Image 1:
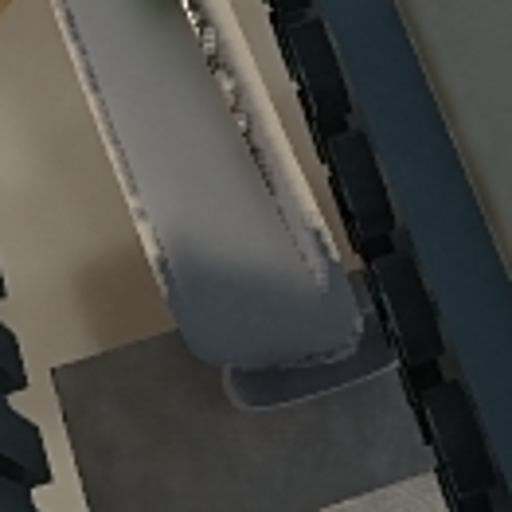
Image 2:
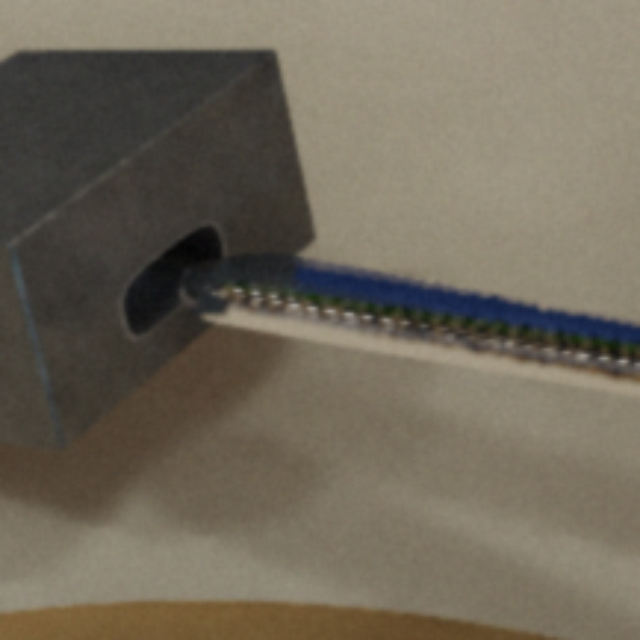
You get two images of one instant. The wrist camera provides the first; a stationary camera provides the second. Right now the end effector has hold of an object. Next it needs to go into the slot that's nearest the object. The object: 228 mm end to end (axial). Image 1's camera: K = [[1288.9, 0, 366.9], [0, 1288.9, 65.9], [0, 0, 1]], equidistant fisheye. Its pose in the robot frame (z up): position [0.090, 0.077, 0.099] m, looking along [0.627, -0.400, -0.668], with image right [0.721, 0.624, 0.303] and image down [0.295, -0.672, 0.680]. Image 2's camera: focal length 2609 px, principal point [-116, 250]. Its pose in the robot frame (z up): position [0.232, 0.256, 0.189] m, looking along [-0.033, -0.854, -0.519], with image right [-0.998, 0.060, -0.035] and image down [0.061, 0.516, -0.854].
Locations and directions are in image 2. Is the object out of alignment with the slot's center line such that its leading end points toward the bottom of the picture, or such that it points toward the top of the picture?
up
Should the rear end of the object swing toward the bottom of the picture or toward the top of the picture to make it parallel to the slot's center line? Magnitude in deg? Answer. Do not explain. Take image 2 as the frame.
6° up
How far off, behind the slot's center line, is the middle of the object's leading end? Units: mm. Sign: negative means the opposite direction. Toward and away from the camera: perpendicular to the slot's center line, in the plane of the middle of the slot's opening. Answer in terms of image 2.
4
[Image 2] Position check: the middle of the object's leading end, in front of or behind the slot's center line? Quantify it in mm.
4 mm behind
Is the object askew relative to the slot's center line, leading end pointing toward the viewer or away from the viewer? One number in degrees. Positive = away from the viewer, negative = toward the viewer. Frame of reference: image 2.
-4
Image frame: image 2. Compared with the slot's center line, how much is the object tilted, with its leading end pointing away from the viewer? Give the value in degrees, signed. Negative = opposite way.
-4
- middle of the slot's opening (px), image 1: [319, 360]
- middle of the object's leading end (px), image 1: [284, 356]
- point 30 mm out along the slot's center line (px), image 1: [296, 283]
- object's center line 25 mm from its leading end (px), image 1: [246, 266]
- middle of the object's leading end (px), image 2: [196, 276]
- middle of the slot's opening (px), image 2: [174, 277]
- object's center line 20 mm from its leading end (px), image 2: [343, 304]
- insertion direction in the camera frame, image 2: [-0.75, -0.05, 0.67]
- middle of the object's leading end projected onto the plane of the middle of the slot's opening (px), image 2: [193, 276]
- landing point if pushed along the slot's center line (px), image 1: [285, 357]
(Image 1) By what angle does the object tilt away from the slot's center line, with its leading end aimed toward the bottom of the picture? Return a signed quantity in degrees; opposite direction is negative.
7
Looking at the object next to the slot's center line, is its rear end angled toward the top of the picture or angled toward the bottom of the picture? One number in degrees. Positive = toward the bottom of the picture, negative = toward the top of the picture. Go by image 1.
-7
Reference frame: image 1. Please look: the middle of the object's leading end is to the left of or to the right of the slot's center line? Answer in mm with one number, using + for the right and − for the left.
-4
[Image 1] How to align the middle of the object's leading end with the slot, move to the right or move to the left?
right
